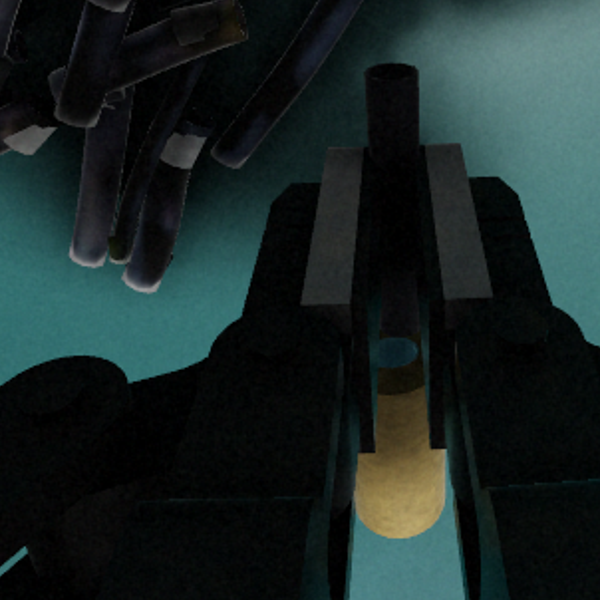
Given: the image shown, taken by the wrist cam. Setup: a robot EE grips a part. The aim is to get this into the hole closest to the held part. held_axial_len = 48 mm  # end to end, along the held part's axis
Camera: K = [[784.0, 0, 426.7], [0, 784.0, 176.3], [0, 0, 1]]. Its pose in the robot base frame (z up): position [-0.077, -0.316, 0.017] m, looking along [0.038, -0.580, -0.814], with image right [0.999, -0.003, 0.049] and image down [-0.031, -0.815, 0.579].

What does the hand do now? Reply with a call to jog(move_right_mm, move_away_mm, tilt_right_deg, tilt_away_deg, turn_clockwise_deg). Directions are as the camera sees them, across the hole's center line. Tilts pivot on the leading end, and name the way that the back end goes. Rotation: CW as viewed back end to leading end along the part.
jog(-1.6, 2.2, 0, 3, 0)
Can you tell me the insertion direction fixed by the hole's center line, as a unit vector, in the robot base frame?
[0.01, -1.00, 0.00]
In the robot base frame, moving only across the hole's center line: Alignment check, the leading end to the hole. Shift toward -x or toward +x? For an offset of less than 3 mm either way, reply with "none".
none
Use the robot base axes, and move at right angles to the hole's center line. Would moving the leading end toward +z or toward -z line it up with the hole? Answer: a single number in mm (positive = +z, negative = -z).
-2.1
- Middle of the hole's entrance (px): x=391, y=352
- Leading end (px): x=400, y=326
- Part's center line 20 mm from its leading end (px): x=397, y=236
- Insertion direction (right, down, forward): [0.01, 0.81, 0.58]
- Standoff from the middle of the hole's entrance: 8.4 mm
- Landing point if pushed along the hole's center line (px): x=402, y=361
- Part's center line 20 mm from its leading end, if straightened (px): x=396, y=231
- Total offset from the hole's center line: 2.7 mm
